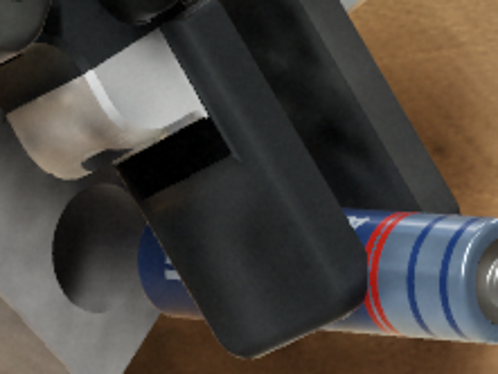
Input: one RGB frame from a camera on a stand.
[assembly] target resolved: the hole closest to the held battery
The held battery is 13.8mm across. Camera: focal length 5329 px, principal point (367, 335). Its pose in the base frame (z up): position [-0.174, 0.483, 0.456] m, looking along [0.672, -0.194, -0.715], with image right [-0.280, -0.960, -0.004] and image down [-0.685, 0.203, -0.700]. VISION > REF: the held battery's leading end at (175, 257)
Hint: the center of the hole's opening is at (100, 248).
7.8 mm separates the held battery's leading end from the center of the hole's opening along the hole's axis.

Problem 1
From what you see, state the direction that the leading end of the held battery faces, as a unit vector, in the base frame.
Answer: [0.70, 0.58, -0.42]
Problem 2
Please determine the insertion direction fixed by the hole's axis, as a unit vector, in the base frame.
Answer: [0.73, 0.53, -0.44]
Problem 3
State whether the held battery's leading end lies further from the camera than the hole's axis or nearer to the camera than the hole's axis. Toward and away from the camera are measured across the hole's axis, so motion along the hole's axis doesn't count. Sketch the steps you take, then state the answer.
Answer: Leading end at (175, 257), hole at (100, 248)
Gap along the axis ≈ 7.8 mm
Pushed straight in, it lands at (129, 252)
Its miss has a component of 29.4 px further from the camera
Scale that way ≈ 6.34 px/mm
Offset = 29.4 / 6.34 = 4.6 mm
Answer: Further
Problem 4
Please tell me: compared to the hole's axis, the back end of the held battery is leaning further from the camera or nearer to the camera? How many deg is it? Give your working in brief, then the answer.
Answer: Leading end at (175, 257)
30 mm back along its center line: (371, 271)
If it were straight, that would be at (360, 276)
The difference has a component of 11.1 px further from the camera
At about 6.3 px/mm, that's 11.1 / 6.3 = 1.8 mm
Its back end leans asin(1.8 / 30) = 3° that way, so its leading end points nearer to the camera
Answer: 3° further
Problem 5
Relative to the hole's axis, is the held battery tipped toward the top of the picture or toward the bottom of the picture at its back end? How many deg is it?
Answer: 1° up
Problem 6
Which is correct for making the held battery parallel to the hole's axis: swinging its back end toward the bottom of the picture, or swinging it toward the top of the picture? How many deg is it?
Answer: 1° down
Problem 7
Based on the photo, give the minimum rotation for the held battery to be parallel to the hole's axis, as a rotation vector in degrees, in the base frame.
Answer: [-2, 0, -3]
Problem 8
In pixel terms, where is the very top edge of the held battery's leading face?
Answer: (180, 197)
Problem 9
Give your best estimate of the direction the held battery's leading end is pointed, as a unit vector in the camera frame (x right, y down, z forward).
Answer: [-0.75, -0.06, 0.66]
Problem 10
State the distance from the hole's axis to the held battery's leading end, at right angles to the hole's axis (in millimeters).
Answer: 4.6
